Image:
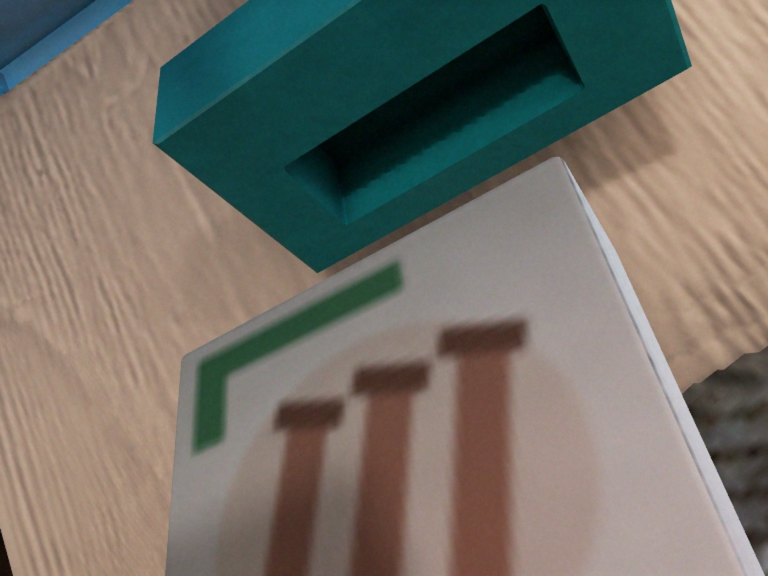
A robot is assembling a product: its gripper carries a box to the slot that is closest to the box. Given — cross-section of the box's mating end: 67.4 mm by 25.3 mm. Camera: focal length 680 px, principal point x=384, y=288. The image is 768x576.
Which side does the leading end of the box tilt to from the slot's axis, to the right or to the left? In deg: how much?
0.4° right
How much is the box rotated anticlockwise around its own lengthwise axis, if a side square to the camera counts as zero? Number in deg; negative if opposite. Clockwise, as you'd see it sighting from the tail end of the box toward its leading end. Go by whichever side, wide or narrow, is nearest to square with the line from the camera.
26.2
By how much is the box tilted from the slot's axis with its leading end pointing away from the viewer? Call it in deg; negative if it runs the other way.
0.0
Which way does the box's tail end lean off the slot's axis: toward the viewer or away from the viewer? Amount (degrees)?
0.0°
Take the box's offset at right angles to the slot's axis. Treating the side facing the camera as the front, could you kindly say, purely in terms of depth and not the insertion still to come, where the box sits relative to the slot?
In front of it
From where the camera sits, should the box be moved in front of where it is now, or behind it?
behind
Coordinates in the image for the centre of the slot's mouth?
x=431, y=128
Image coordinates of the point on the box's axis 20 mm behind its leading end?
x=411, y=415
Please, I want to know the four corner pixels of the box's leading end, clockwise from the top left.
x=178, y=355, x=558, y=149, x=616, y=248, x=277, y=408
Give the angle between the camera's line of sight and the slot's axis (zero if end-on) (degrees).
40.0
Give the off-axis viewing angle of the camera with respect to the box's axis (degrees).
53.2
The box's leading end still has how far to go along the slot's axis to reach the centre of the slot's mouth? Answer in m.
0.0604 m
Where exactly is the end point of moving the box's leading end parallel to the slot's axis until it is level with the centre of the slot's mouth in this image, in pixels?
x=348, y=80
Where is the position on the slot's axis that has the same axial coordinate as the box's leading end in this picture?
x=494, y=342
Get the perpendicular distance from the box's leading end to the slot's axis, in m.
0.0239
